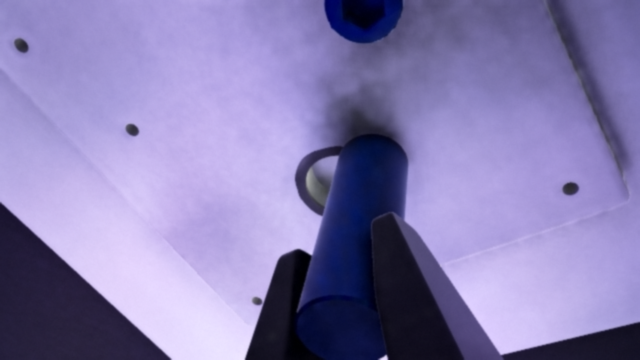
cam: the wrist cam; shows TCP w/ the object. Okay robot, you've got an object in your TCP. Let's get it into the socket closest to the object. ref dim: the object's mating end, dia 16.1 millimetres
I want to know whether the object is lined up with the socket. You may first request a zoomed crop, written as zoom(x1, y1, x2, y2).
zoom(230, 40, 550, 360)
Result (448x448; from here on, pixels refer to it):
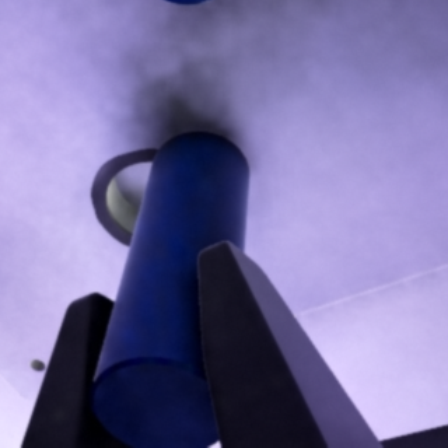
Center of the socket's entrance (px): x=154, y=204
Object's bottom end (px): x=200, y=172
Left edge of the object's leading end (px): x=152, y=162
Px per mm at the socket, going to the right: 5.8
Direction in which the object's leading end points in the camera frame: [0.17, -0.56, 0.81]
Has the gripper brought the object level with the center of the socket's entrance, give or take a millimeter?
Yes
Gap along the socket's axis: 0 mm
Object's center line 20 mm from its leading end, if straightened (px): x=186, y=248
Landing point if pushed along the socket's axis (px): x=200, y=172
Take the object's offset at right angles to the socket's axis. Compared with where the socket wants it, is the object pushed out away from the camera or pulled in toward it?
Pulled in
